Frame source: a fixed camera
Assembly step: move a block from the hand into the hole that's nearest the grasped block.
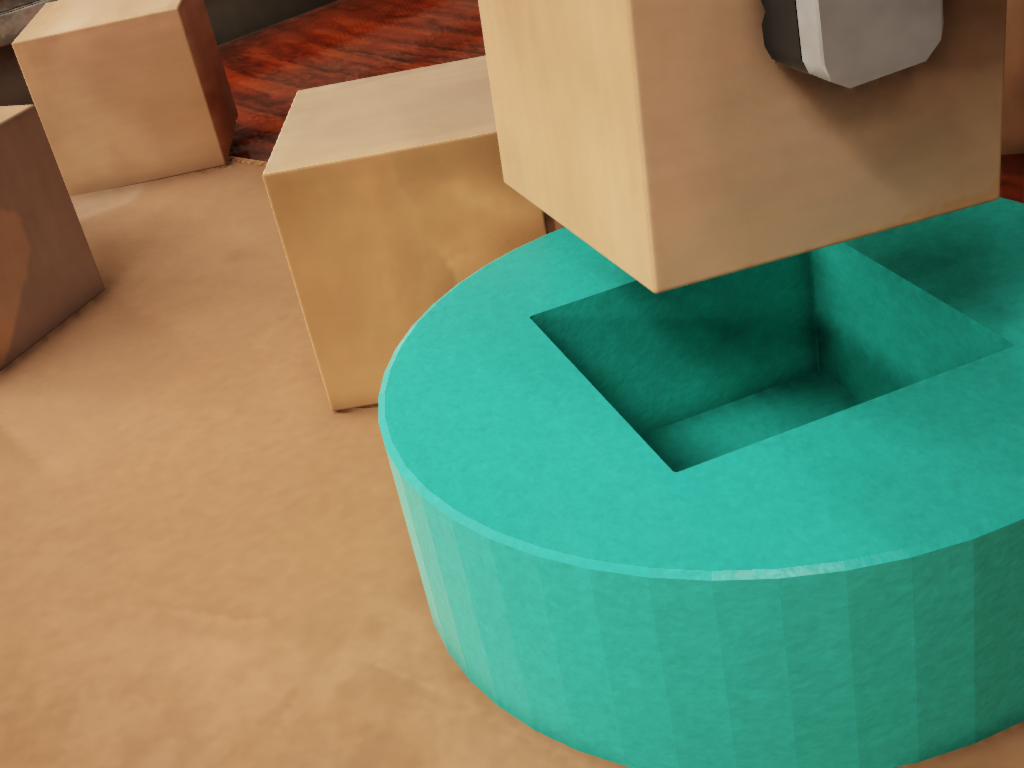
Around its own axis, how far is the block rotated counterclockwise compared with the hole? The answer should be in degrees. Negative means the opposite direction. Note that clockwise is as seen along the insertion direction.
1.2

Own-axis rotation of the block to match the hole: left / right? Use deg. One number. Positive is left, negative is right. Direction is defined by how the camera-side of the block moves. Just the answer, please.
1.2

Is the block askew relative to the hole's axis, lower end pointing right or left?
Left

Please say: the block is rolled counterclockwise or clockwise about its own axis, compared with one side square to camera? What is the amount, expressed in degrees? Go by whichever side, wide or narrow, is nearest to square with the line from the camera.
28.5° counterclockwise

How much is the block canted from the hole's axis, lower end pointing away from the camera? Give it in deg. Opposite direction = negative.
-3.3

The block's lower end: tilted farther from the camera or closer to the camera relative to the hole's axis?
Closer

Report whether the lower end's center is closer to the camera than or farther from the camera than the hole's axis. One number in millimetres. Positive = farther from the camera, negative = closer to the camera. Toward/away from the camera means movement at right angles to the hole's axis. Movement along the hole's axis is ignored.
-0.2
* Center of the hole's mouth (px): [751, 329]
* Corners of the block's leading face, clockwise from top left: [502, 183], [788, 114], [1001, 200], [654, 296]
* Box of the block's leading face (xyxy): [502, 114, 1001, 296]
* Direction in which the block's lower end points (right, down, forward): [0.12, 0.88, 0.45]

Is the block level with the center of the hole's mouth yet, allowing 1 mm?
No
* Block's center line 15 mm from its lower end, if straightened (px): [722, 104]
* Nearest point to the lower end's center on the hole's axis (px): [737, 190]
